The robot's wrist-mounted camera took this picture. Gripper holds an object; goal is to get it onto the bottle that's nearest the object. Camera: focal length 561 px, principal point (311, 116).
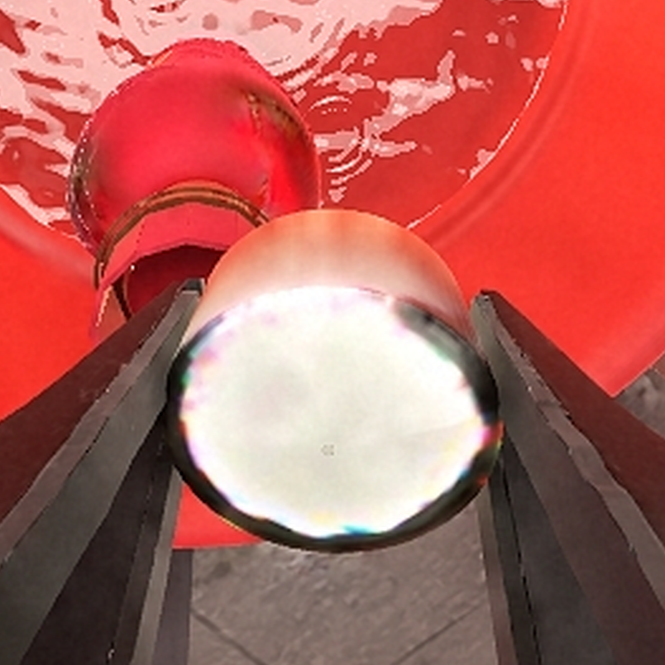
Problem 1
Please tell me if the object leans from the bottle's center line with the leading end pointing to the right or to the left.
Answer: right
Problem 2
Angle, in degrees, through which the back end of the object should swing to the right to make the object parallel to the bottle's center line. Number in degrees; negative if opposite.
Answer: 12
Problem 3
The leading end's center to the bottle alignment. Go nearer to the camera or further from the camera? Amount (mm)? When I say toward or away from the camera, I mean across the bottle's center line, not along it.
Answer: 11.0 mm further
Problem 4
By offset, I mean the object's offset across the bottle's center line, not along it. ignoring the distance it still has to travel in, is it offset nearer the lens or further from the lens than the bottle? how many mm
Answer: nearer the lens, 11.0 mm
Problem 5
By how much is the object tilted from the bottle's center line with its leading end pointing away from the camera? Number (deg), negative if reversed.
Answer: -2
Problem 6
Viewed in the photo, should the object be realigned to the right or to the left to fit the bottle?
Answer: Left
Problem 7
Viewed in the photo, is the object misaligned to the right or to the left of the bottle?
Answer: Right
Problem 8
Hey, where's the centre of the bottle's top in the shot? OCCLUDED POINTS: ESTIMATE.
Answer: (190, 326)
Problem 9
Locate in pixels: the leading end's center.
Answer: (331, 325)
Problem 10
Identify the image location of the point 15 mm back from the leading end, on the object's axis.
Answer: (329, 392)
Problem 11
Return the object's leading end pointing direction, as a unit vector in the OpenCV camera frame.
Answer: [0.06, -0.30, 0.95]
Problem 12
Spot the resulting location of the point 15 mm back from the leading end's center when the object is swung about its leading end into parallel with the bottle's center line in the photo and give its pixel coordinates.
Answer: (350, 387)
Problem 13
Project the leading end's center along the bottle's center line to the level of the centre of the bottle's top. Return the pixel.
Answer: (312, 263)
